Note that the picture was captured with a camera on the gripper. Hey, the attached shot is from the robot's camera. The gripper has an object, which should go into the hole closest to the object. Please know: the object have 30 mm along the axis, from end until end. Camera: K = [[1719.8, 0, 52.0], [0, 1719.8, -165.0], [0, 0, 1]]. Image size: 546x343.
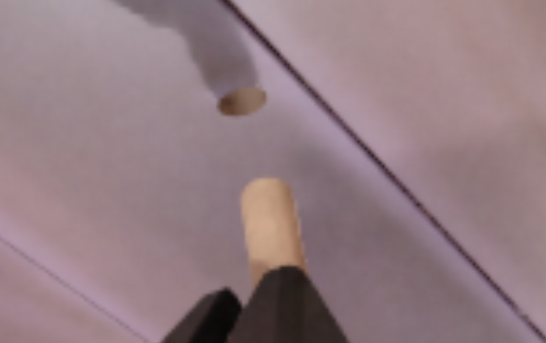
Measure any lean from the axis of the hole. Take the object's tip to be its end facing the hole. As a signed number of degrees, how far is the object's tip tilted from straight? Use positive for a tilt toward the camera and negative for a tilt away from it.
-10°
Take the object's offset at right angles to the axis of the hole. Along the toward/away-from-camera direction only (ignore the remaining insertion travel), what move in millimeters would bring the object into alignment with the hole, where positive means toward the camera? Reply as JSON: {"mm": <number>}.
{"mm": 4}
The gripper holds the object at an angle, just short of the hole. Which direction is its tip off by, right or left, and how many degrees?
Right, 6 degrees
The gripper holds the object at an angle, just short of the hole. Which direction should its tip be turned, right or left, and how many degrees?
Left, 6 degrees
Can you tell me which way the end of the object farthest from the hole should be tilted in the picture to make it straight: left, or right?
Right
